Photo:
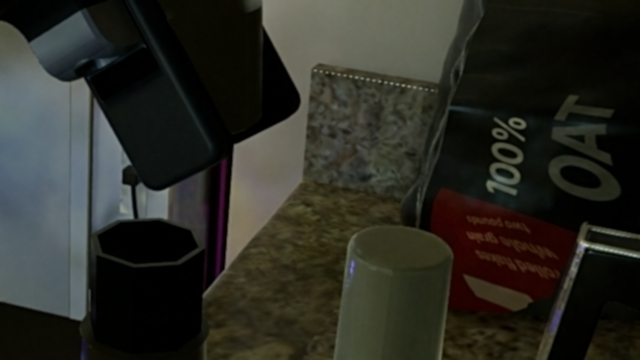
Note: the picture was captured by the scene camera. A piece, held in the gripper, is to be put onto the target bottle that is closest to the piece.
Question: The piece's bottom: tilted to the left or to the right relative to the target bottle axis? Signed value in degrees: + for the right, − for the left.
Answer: 3.3

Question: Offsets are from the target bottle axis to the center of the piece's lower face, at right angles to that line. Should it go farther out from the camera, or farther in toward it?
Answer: Farther out from the camera, 2.1 mm.

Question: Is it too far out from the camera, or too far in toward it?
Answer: Too far in toward the camera, 2.1 mm.

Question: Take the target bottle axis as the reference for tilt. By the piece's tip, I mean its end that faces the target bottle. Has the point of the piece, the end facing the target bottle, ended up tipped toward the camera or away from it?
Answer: Toward the camera

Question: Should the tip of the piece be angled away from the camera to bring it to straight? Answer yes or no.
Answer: yes
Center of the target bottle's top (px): (147, 241)
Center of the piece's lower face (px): (189, 116)
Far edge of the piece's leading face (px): (188, 94)
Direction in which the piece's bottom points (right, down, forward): [-0.02, 0.93, 0.36]
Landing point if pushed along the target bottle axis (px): (183, 246)
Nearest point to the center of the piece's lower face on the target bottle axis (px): (151, 111)
